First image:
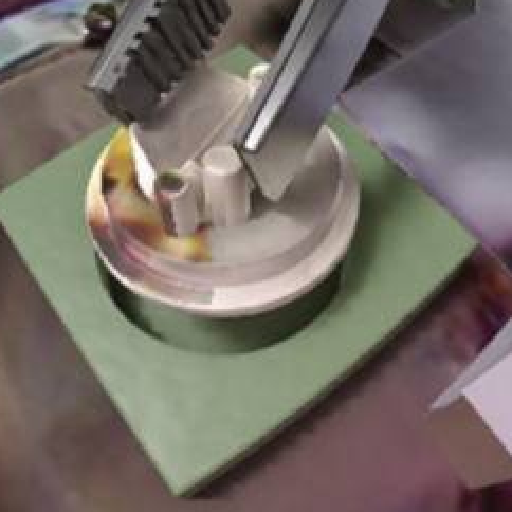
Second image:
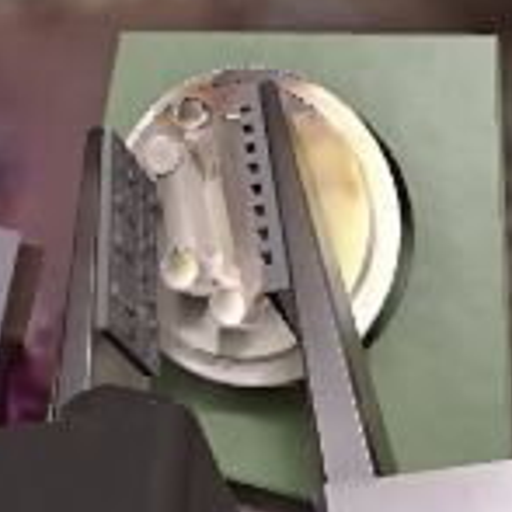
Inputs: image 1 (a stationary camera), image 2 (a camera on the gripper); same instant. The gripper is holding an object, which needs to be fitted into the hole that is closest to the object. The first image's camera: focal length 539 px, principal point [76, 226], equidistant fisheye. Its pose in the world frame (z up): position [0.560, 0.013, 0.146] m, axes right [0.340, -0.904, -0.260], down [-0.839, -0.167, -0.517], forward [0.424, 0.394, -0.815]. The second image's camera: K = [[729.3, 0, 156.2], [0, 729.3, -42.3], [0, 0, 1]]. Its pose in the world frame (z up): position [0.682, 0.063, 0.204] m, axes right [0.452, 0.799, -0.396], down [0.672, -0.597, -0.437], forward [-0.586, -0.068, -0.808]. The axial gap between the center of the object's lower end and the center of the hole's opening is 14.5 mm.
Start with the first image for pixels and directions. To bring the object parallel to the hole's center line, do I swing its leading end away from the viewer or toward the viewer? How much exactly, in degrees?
Away, 4 degrees
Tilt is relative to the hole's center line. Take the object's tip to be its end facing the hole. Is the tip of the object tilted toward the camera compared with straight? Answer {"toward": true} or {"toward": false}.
{"toward": true}
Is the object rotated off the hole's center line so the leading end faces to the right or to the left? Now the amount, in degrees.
Right, 1 degree
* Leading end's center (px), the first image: [222, 194]
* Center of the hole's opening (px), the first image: [222, 228]
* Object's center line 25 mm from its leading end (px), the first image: [214, 121]
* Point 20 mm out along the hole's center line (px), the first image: [219, 184]
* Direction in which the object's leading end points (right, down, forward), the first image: [0.26, 0.58, 0.77]
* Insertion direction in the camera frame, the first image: [0.26, 0.52, 0.82]
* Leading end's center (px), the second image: [246, 215]
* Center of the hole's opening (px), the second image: [262, 220]
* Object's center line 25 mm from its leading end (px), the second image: [217, 201]
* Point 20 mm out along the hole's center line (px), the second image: [237, 206]
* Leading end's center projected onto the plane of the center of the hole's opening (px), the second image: [264, 224]
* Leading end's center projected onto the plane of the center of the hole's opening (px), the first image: [224, 225]
